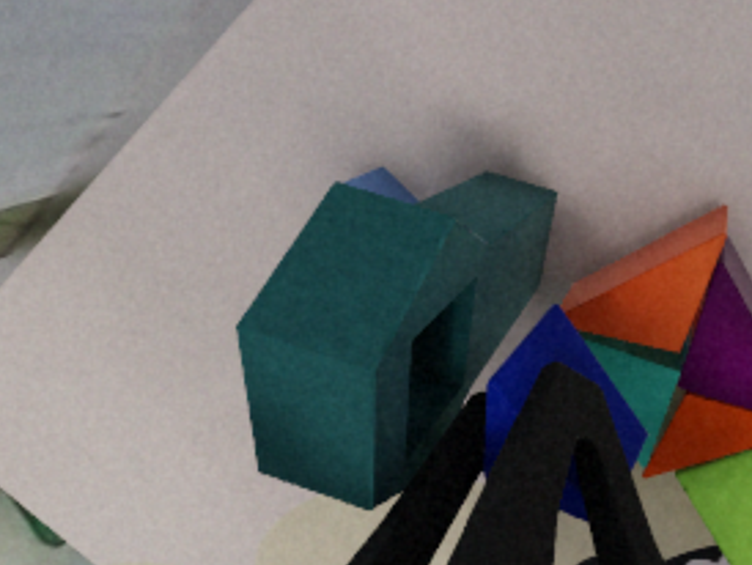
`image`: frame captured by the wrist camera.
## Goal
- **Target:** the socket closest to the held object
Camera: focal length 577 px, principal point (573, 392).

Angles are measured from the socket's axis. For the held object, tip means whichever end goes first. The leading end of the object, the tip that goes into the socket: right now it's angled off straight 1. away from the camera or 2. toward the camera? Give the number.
1
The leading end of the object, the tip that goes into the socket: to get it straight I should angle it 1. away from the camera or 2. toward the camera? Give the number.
2
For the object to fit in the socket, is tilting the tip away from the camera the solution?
No
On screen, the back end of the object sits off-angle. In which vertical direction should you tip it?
Up
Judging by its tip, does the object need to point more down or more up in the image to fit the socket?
down
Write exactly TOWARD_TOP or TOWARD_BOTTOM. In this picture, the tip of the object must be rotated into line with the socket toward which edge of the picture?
TOWARD_BOTTOM
